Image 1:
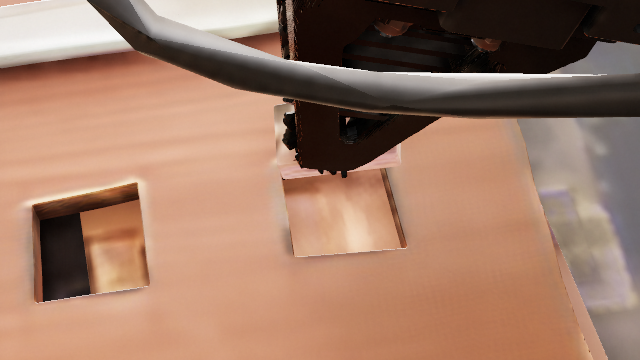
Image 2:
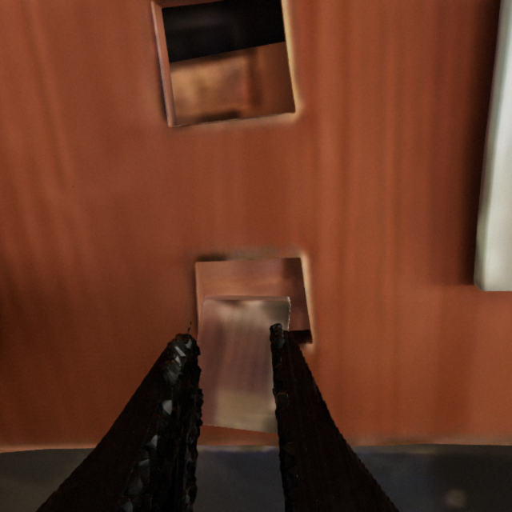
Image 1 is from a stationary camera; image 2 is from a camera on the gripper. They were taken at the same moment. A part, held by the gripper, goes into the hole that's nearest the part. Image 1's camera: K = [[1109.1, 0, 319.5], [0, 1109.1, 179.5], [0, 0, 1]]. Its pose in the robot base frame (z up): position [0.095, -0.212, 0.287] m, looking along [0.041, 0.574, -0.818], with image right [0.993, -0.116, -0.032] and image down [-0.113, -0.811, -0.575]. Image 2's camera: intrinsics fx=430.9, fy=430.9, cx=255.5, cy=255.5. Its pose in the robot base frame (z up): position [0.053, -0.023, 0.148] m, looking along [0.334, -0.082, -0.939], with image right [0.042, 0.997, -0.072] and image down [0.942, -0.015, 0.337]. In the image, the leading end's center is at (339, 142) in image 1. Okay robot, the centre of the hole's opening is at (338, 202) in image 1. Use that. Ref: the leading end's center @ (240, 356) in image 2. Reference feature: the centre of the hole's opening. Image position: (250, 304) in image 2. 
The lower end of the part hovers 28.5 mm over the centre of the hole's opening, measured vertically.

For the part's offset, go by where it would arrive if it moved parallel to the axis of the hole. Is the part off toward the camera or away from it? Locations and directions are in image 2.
away

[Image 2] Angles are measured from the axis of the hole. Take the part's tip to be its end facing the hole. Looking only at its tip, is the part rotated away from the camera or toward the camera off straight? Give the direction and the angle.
Away from the camera, 12°

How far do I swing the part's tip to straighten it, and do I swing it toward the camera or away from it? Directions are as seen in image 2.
12°, toward the camera
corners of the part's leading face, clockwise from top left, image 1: (279, 119), (400, 99), (403, 166), (277, 185)
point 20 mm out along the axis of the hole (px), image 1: (337, 160)
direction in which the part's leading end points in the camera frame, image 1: [0.24, 0.57, 0.78]
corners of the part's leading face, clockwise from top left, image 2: (201, 288), (289, 296), (277, 421), (192, 413)
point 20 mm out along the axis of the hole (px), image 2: (244, 336)
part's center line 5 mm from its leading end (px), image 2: (238, 363)
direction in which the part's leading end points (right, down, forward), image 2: [0.04, -0.13, 0.99]
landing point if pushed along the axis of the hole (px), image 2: (249, 306)
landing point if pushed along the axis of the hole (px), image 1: (341, 202)

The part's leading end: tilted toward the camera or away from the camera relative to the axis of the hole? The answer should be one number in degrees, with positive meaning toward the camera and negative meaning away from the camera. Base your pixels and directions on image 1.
1
